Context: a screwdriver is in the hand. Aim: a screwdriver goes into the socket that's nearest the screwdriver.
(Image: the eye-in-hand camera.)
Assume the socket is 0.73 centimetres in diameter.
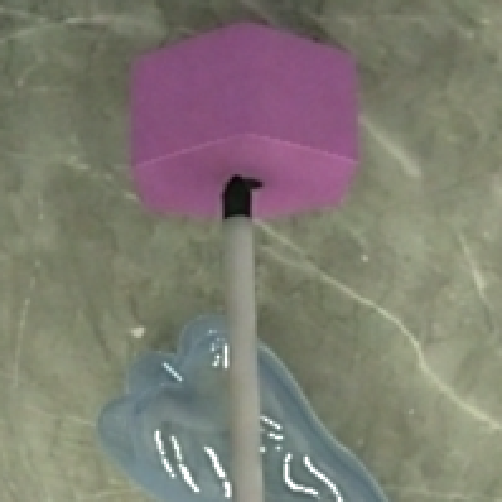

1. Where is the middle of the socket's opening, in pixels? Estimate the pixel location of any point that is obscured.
(244, 184)
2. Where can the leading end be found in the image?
(236, 176)
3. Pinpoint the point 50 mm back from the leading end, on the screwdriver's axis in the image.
(242, 393)
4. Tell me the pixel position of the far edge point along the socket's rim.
(244, 191)
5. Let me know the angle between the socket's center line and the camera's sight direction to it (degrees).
66°
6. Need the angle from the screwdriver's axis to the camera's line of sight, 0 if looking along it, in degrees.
57°
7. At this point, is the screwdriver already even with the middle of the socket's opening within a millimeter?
yes
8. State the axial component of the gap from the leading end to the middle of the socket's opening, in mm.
0.6 mm
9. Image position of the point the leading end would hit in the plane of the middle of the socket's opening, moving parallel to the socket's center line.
(236, 174)
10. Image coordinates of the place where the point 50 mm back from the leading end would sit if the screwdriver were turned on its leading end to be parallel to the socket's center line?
(241, 399)
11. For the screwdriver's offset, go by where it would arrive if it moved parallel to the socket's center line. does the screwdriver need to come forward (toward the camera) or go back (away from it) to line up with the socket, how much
back, 6.2 mm
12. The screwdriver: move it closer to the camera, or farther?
Farther
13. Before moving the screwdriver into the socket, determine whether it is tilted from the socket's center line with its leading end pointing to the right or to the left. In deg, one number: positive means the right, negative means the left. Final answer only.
0
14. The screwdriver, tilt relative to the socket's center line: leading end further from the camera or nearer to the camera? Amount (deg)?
further, 8°
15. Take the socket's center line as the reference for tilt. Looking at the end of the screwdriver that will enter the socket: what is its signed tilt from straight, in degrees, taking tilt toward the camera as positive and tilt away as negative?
-8°
